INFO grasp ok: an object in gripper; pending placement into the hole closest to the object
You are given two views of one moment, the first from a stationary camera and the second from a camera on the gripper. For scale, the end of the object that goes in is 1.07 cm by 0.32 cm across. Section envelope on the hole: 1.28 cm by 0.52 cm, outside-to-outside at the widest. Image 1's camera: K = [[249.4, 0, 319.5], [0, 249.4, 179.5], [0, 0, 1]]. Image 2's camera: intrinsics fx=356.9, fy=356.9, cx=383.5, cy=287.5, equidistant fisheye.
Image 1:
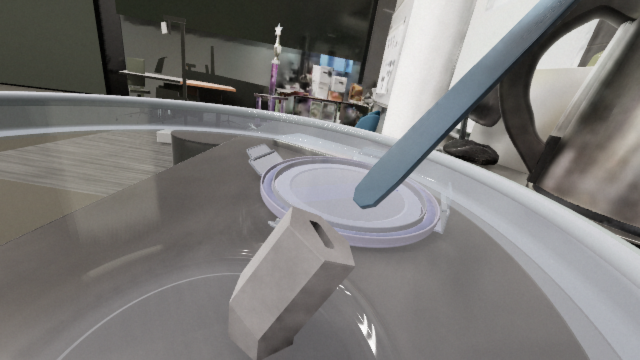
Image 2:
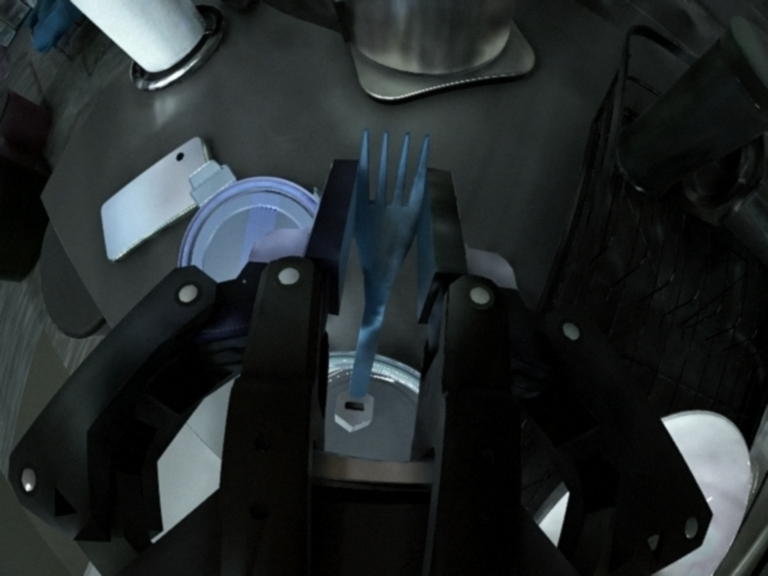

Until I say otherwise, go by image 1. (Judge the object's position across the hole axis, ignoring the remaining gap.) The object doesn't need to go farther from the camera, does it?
No, it doesn't.
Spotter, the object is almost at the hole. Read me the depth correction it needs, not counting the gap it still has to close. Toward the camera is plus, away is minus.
+2.6 mm
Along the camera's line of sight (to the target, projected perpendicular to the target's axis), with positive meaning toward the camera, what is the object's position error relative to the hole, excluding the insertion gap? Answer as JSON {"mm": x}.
{"mm": -2.6}
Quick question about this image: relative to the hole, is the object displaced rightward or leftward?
It's displaced rightward.
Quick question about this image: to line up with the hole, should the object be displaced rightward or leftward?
It should be displaced leftward.
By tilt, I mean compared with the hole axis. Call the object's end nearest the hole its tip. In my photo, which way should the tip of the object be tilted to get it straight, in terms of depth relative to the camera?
Away from the camera
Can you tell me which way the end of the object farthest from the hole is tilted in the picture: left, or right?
Right
